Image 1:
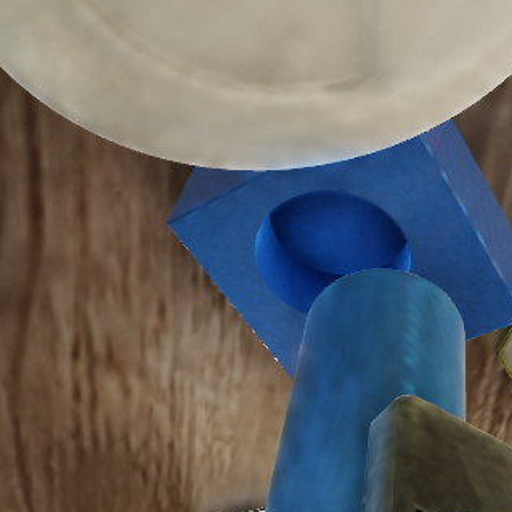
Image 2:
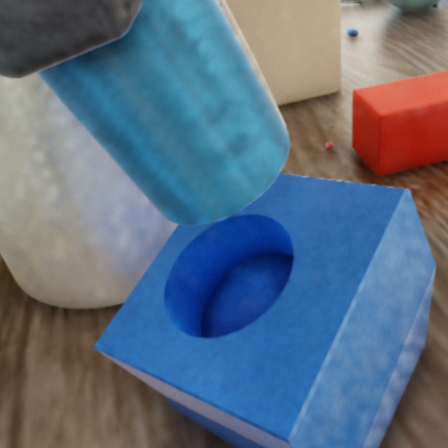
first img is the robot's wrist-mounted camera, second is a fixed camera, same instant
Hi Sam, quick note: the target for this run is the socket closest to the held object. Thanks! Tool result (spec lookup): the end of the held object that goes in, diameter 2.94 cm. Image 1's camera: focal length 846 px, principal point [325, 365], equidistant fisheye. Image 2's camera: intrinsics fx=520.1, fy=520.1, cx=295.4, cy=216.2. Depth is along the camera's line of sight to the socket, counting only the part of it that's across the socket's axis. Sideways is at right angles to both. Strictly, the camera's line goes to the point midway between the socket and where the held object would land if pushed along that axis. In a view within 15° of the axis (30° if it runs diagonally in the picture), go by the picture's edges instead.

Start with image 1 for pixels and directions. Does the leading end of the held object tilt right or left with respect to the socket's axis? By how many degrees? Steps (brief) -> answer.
Leading end at [385, 333]
20 mm back along its center line: [377, 406]
If it were straight, that would be at [376, 409]
The difference has a component of 0.1 px right
At about 5.97 px/mm, that's 0.1 / 5.97 = 0.0 mm
Its rear end leans asin(0.0 / 20) = 0° that way
Answer: 0°
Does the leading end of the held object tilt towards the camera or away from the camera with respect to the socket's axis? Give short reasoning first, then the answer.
Leading end at [385, 333]
20 mm back along its center line: [377, 406]
If it were straight, that would be at [376, 409]
The difference has a component of 3.0 px towards the camera
At about 4.23 px/mm, that's 3.0 / 4.23 = 0.7 mm
Its rear end leans asin(0.7 / 20) = 2° that way, so its leading end points away from the camera
Answer: away
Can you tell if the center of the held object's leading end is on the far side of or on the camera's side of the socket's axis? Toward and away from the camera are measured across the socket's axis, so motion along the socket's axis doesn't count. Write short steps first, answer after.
Image 1: leading end at [385, 333], socket at [331, 258]
Image 2: leading end at [223, 168], socket at [226, 271]
Let g be the gap along the axis, d the offset away from image 1's camera, and s the offset to the right in image 1
s ≈ 12.5 mm
In image 1 it looks 11.5 mm out along the axis: 0.58 g + 0.81 d - 0.05 s = 11.5
In image 2 it looks 15.6 mm out along the axis: 0.72 g - 0.68 d - 0.16 s = 15.6
Solving: g = 23.0 mm, d = -1.5 mm
Answer: camera's side
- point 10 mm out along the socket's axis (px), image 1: [326, 287]
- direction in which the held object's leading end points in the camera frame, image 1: [0.12, -0.64, 0.76]
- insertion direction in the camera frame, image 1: [0.12, -0.67, 0.73]
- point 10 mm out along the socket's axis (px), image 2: [204, 245]
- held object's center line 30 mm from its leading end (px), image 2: [130, 37]
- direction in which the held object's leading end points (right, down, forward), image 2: [0.39, 0.63, 0.67]
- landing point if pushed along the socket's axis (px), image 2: [271, 237]
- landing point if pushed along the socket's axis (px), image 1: [392, 261]
